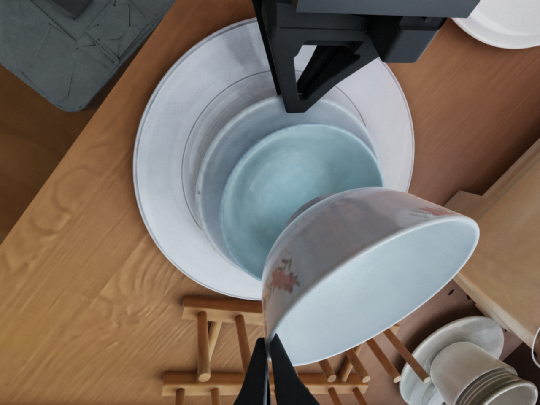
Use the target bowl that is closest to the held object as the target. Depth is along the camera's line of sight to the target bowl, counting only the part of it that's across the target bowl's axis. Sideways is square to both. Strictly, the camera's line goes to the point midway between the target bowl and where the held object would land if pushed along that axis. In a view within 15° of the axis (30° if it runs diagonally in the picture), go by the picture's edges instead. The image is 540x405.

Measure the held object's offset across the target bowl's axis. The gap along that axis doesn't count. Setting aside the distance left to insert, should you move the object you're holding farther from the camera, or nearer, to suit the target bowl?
Nearer
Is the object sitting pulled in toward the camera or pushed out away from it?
Pushed out away from the camera, 4.6 mm.
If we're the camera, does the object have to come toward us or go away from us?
toward us
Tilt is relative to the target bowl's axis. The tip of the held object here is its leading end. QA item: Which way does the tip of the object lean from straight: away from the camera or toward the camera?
The tip leans 22° toward the camera.
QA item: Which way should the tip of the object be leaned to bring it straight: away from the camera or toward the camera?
The tip should be leaned 22° away from the camera.
